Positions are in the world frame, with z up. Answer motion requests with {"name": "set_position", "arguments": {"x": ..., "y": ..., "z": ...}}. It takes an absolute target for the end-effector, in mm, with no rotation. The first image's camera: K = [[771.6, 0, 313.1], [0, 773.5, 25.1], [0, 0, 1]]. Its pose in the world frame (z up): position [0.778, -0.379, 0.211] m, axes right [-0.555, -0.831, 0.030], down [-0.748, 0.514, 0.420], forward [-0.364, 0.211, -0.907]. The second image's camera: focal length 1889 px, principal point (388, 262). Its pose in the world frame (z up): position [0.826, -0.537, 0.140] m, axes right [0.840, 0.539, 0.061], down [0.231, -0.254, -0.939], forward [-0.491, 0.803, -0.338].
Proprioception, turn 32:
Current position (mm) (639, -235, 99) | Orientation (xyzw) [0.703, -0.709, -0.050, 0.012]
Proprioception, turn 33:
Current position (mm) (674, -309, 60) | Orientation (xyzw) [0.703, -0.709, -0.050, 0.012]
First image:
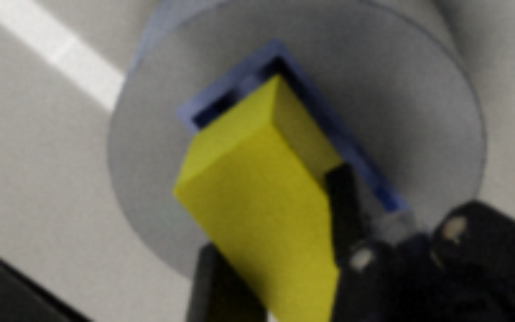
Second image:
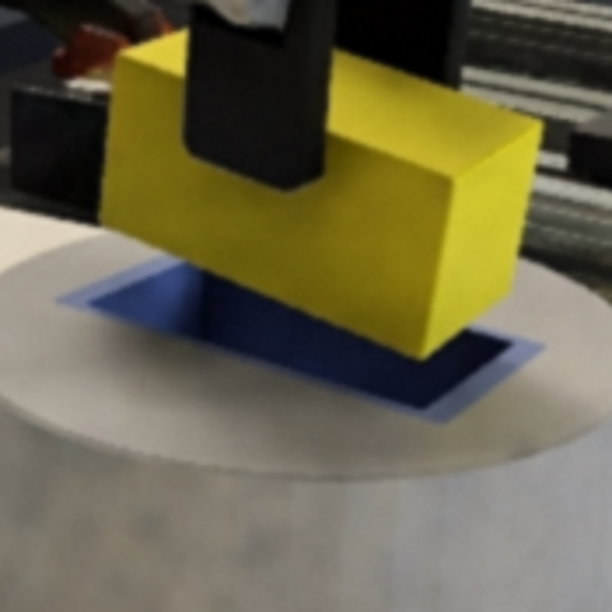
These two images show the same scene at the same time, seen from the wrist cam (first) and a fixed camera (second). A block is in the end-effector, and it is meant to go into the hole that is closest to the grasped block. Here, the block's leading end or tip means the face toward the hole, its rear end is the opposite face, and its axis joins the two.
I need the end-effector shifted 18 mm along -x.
{"name": "set_position", "arguments": {"x": 656, "y": -309, "z": 60}}
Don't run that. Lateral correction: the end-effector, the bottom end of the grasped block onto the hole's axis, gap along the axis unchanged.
{"name": "set_position", "arguments": {"x": 674, "y": -309, "z": 60}}
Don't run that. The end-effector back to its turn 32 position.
{"name": "set_position", "arguments": {"x": 639, "y": -235, "z": 99}}
